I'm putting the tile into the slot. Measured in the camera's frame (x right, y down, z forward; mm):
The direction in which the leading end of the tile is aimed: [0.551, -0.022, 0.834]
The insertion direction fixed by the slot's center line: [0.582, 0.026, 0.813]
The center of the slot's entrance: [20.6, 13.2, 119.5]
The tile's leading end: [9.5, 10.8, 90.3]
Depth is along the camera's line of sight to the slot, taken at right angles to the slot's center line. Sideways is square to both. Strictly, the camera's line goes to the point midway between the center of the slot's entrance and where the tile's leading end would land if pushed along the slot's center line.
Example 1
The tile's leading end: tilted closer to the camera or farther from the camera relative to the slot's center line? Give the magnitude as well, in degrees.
Farther, 2°

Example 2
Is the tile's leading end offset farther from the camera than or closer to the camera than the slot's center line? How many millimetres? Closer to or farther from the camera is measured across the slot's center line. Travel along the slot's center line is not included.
Closer, 8.1 mm

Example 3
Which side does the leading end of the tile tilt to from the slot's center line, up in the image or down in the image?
Up
